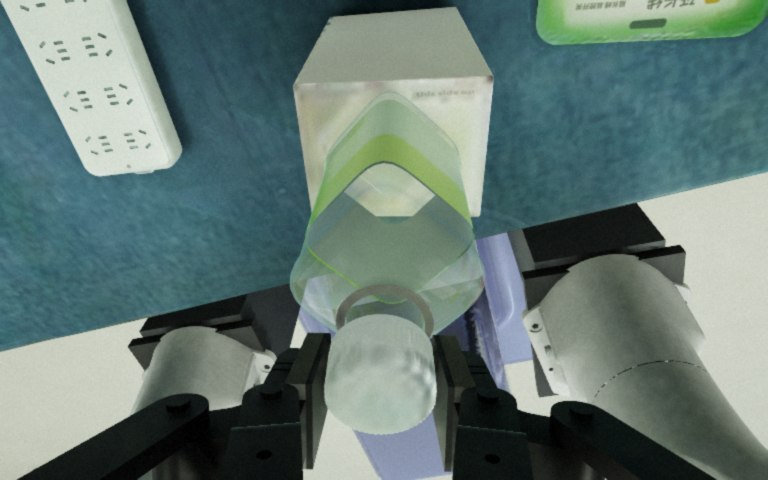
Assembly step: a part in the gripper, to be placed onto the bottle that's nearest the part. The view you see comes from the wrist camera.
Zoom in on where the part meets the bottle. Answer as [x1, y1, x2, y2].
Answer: [280, 210, 480, 410]
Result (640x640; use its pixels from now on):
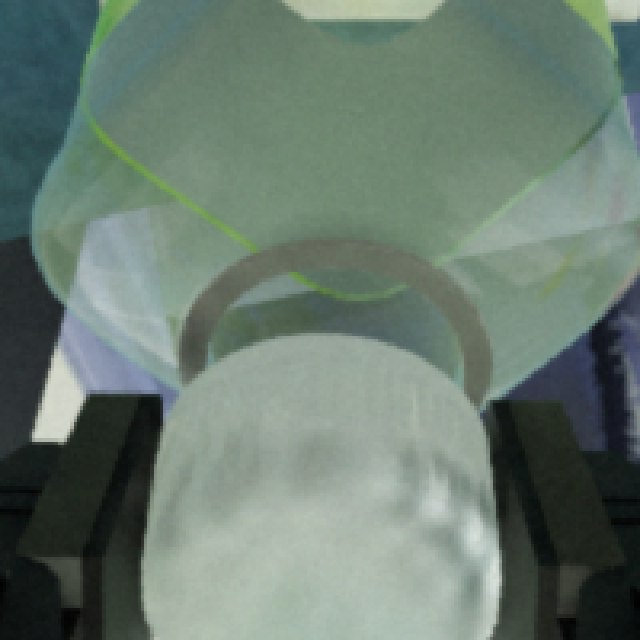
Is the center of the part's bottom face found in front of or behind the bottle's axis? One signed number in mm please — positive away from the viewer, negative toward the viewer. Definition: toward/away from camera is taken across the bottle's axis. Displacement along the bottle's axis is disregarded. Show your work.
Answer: Leading end at (324, 462), bottle at (334, 368)
Gap along the axis ≈ 11.3 mm
Pushed straight on, it lands at (328, 380)
Its miss has a component of 13.1 px away from the viewer
Scale that way ≈ 7.28 px/mm
Offset = 13.1 / 7.28 = 1.8 mm
Final answer: 1.8
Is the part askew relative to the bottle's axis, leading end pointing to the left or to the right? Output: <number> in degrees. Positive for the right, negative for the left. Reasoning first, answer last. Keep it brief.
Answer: Leading end at (324, 462)
10 mm back along its center line: (321, 539)
If it were straight, that would be at (319, 543)
The difference has a component of 2.0 px to the right
At about 10.99 px/mm, that's 2.0 / 10.99 = 0.2 mm
Its back end leans asin(0.2 / 10) = 1° that way, so its leading end points to the left
Final answer: -1
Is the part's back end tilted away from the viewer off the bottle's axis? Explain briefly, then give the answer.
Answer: Leading end at (324, 462)
10 mm back along its center line: (321, 539)
If it were straight, that would be at (319, 543)
The difference has a component of 4.1 px toward the viewer
At about 7.52 px/mm, that's 4.1 / 7.52 = 0.5 mm
Its back end leans asin(0.5 / 10) = 3° that way, so its leading end points away from the viewer
Final answer: No
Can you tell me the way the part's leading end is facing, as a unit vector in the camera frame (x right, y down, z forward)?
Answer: [0.01, -0.50, 0.86]
